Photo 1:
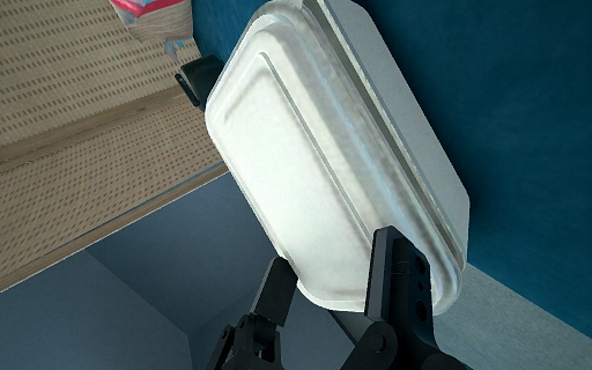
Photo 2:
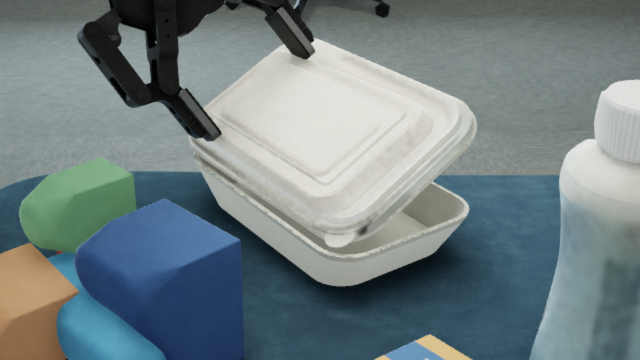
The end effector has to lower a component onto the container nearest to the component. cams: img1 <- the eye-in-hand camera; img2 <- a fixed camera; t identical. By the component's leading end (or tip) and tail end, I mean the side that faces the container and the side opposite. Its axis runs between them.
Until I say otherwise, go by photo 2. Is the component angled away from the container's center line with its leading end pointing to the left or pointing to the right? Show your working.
Leading end at [323, 132]
20 mm back along its center line: [312, 109]
If it were straight, that would be at [323, 103]
The difference has a component of 11.0 px to the left
At about 1.57 px/mm, that's 11.0 / 1.57 = 7.0 mm
Its tail end leans asin(7.0 / 20) = 20° that way, so its leading end points to the right
Answer: Right
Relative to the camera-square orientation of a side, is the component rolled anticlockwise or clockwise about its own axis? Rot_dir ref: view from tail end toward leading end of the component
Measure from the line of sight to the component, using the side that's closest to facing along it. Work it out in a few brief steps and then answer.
Across its leading end, its midline runs from [251, 193] to [391, 73]
Square to the camera, that would run from [236, 174] to [410, 89]
So it's rolled about 23° anticlockwise
Answer: Anticlockwise
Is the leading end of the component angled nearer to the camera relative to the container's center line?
No
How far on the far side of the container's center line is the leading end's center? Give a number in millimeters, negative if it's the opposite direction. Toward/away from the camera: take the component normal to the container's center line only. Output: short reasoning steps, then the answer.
Photo 2: leading end at [323, 132], container at [324, 178]
Photo 1: leading end at [306, 184], container at [336, 152]
Let g be the gap along the axis, d the offset away from photo 2's camera, and s the offset to the right in photo 2
s ≈ -0.9 mm
In photo 2 it looks 30.1 mm out along the axis: 0.89 g + 0.45 d = 30.1
In photo 1 it looks 8.1 mm across the axis (down is positive): 0.8 d - 0.59 s = 8.1
Solving: g = 29.0 mm, d = 9.5 mm
Answer: 9.5
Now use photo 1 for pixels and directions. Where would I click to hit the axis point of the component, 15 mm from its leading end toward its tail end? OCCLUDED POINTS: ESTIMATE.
[292, 192]
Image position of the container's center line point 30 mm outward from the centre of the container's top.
[301, 173]
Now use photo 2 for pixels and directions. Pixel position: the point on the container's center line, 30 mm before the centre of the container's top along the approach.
[324, 136]
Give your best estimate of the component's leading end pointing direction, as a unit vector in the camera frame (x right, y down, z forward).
[0.35, 0.67, 0.66]
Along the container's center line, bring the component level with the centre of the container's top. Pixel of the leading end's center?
[323, 172]
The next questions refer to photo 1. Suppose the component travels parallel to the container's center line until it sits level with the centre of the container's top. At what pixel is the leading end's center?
[338, 164]
